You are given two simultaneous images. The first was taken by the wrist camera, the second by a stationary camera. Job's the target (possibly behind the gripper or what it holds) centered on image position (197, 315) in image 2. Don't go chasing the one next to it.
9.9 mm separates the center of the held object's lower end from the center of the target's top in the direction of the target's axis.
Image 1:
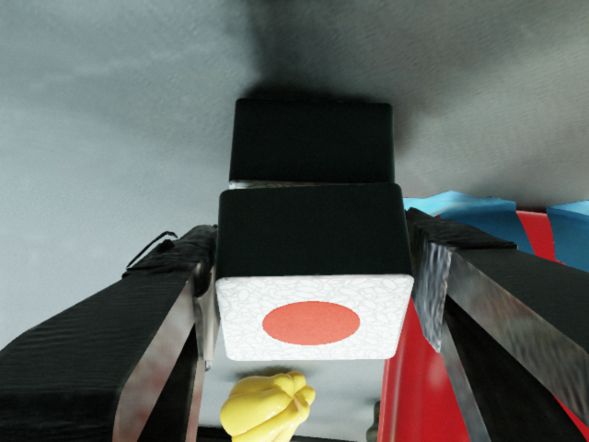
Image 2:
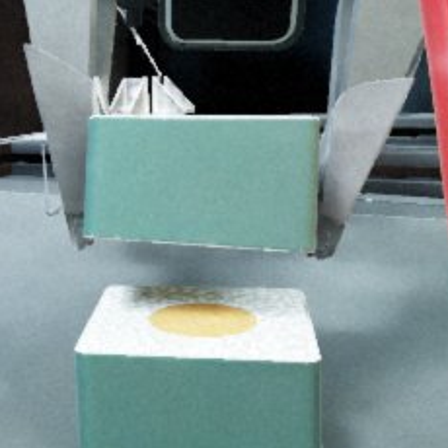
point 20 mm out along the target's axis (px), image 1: (306, 297)
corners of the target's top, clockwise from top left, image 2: (106, 284), (304, 287), (324, 357), (70, 348)
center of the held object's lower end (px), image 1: (307, 236)
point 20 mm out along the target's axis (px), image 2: (194, 199)
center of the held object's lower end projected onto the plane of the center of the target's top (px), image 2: (198, 294)
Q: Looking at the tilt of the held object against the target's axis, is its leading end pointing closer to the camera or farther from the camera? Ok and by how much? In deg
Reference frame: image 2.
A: closer, 11°
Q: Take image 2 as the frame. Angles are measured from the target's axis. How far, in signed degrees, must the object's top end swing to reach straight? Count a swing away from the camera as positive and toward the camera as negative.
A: -11°
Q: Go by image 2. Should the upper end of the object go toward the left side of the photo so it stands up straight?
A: Yes
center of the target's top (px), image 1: (309, 218)
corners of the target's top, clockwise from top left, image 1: (226, 179), (397, 186), (376, 249), (237, 244)
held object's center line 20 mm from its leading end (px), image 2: (203, 133)
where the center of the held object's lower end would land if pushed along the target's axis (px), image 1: (309, 195)
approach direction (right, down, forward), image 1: [0.04, -0.91, 0.41]
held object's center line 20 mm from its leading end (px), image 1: (312, 318)
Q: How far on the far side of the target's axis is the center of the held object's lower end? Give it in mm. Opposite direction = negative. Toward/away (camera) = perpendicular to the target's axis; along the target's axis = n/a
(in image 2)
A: 12.5
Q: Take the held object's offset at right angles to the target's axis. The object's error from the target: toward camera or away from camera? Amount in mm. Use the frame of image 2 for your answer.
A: Away from camera, 12.5 mm.
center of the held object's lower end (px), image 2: (196, 242)
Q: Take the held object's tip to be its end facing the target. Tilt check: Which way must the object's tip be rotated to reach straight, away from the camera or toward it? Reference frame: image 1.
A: The tip must be rotated 11° toward the camera.
